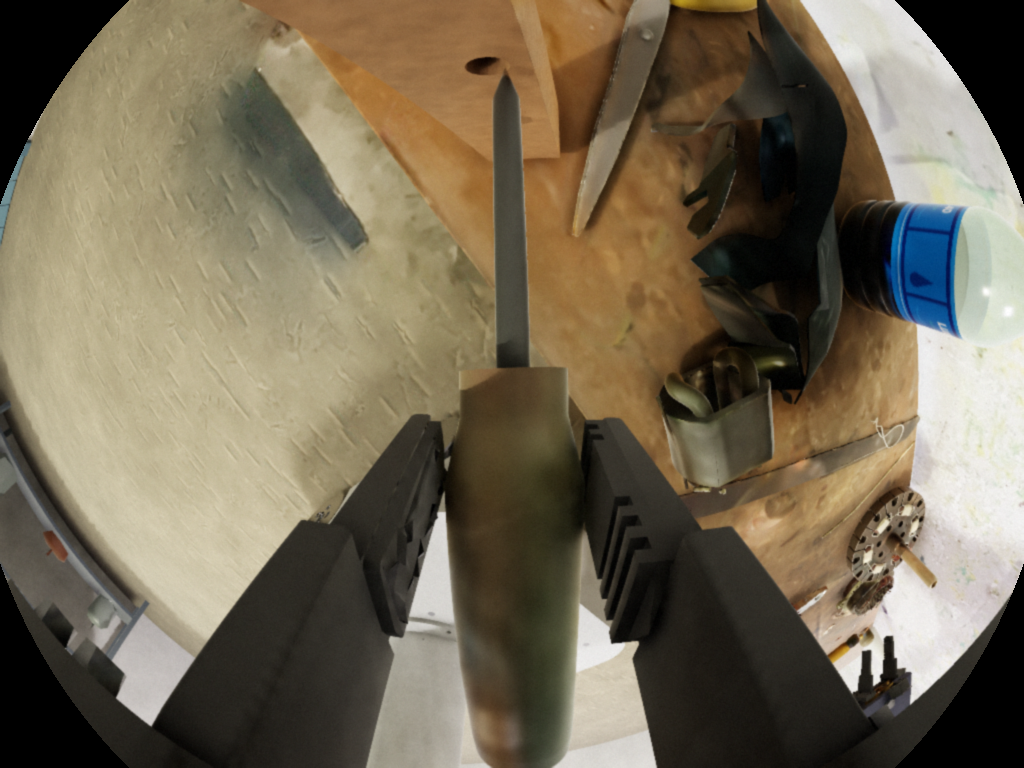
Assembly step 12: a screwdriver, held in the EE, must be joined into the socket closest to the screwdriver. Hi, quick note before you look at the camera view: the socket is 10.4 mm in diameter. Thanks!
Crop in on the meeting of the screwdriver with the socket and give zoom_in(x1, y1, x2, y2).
zoom_in(430, 20, 570, 160)
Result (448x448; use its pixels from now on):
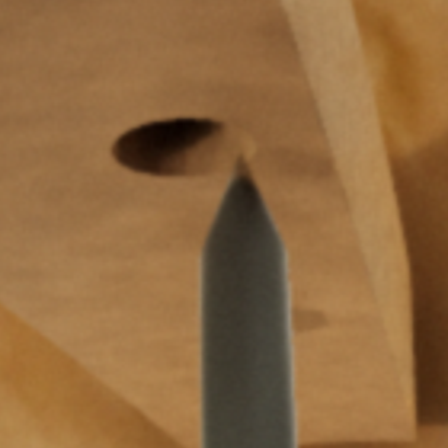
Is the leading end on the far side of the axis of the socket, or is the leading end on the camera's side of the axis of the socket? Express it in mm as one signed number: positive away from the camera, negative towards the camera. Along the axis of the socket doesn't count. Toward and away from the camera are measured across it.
0.2
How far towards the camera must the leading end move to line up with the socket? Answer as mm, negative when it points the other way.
0.2
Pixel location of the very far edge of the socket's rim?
(185, 177)
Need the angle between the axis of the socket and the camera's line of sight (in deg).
62.6°
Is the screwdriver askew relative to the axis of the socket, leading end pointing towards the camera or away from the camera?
Away
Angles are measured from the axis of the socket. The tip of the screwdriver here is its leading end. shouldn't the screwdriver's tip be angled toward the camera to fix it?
yes
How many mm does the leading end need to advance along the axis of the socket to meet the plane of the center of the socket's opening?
0.2 mm
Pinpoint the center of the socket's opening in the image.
(183, 149)
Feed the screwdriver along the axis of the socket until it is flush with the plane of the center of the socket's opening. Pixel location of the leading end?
(240, 149)
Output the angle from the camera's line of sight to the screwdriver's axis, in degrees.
41.3°
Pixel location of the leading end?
(240, 150)
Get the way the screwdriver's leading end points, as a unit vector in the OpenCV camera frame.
[-0.03, -1.00, 0.00]
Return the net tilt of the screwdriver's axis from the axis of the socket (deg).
21.5°
